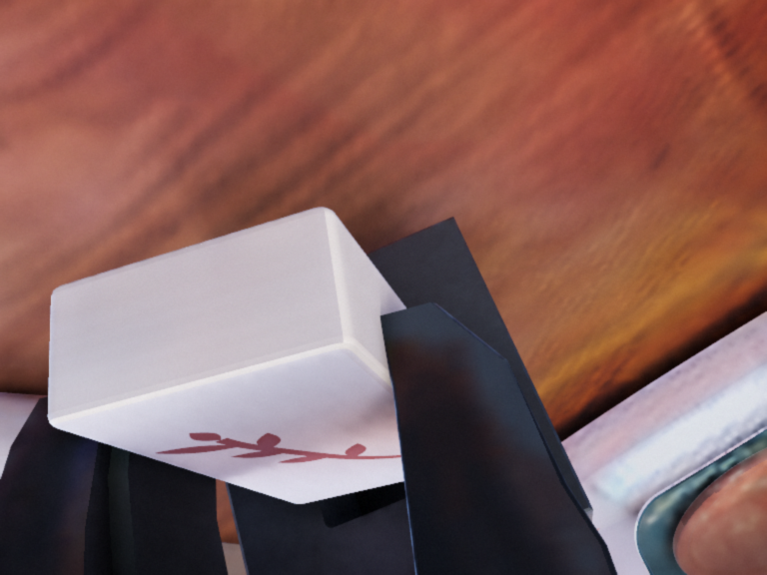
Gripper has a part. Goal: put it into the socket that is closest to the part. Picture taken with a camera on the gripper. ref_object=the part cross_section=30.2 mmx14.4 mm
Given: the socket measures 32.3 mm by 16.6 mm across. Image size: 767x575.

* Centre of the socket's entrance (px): [399, 448]
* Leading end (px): [378, 441]
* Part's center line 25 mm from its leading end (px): [322, 404]
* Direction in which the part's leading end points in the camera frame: [0.29, 0.37, 0.88]
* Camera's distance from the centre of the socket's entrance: 13.5 cm
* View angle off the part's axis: 20°
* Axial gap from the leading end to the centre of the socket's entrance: 9.8 mm
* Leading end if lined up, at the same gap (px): [387, 432]
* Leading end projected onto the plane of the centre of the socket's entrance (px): [391, 456]
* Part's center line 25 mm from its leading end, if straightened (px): [335, 390]
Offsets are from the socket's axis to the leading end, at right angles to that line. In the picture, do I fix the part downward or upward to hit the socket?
Fix it upward in the picture.
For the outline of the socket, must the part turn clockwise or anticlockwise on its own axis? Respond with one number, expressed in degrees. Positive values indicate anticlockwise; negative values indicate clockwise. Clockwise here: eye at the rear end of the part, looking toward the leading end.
11
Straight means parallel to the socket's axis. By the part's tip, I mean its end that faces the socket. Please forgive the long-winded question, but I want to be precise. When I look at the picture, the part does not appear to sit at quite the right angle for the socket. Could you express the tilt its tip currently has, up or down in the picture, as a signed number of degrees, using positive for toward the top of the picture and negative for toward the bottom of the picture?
+4°
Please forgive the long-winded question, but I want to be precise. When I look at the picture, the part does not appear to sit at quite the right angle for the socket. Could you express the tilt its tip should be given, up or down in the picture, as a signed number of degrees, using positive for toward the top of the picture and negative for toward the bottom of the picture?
-4°
